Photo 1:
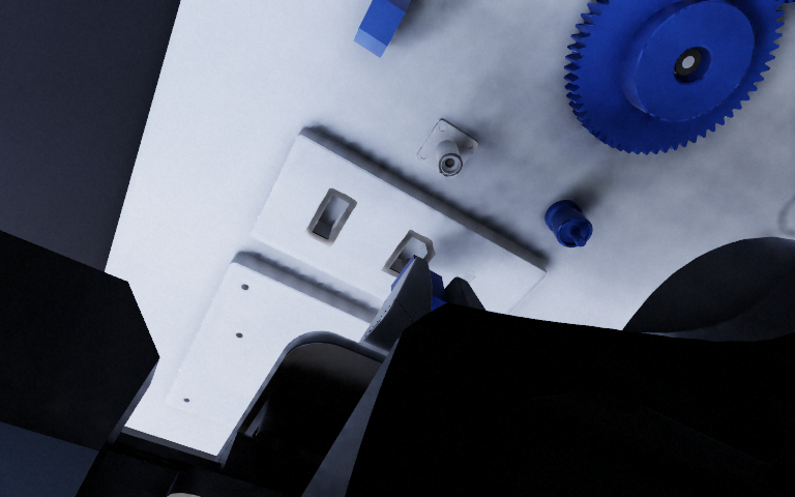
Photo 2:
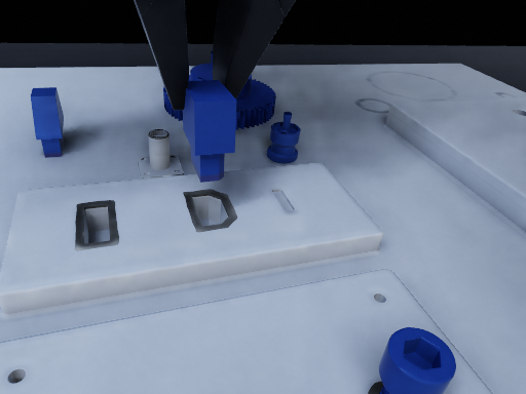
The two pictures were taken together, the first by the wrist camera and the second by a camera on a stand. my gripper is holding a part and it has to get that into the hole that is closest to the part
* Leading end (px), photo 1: [410, 274]
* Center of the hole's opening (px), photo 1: [410, 258]
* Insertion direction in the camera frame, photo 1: [0.01, -0.53, 0.85]
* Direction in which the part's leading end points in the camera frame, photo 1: [-0.01, -0.48, 0.88]
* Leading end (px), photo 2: [207, 169]
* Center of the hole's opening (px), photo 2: [210, 208]
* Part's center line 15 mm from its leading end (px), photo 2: [207, 126]
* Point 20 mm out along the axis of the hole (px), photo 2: [212, 157]
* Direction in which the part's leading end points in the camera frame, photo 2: [-0.06, 0.86, 0.50]
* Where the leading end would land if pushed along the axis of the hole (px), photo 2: [206, 205]
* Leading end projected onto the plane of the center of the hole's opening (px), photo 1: [410, 254]

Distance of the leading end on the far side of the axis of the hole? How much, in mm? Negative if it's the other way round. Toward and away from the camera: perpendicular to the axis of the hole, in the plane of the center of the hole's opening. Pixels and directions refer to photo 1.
-2.0

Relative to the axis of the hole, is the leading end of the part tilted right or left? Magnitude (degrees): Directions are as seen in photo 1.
2° left

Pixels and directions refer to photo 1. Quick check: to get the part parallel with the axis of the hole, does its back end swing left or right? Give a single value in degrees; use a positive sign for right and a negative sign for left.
-2

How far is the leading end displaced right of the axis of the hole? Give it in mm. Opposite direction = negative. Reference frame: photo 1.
0.0
